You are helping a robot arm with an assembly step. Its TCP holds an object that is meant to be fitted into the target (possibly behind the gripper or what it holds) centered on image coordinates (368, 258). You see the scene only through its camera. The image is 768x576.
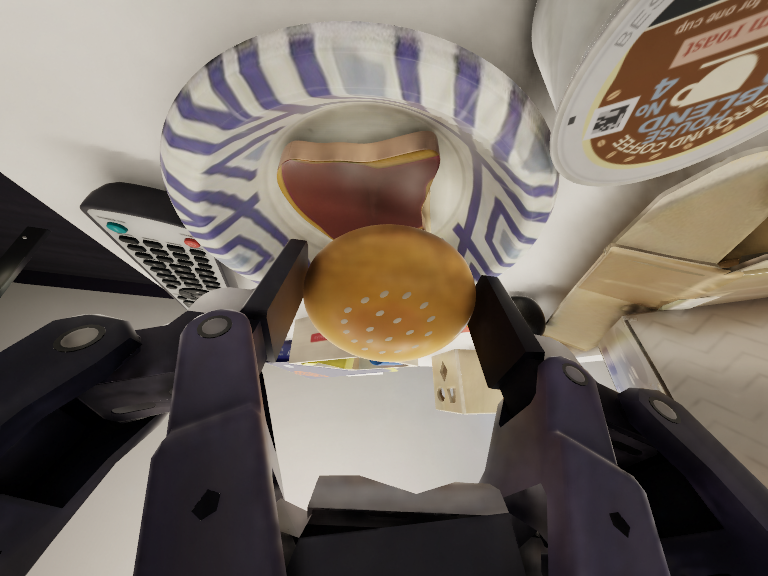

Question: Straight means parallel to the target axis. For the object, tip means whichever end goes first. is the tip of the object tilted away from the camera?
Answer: yes
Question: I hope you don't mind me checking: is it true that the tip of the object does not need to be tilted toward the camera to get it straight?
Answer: No
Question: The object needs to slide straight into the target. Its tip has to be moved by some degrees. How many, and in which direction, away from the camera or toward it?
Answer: 24 degrees, toward the camera.
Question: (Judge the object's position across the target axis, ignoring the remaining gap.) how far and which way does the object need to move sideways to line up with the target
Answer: 9.3 mm left
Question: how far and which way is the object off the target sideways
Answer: 9.3 mm right
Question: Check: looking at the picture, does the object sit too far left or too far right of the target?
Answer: Too far right
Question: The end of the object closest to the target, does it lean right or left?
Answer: It leans right.
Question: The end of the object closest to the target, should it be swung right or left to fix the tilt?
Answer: It should be swung left.
